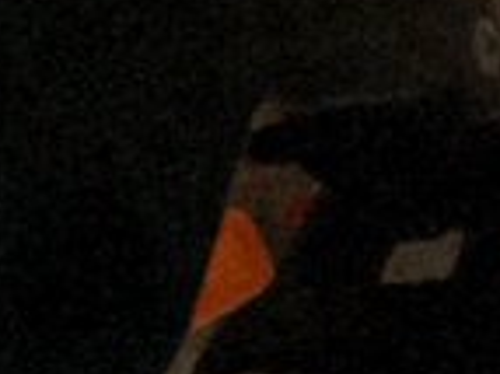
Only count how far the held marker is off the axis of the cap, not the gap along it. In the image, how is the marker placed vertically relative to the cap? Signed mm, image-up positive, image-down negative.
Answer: +1.6 mm

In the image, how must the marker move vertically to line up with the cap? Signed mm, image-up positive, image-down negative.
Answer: -1.6 mm
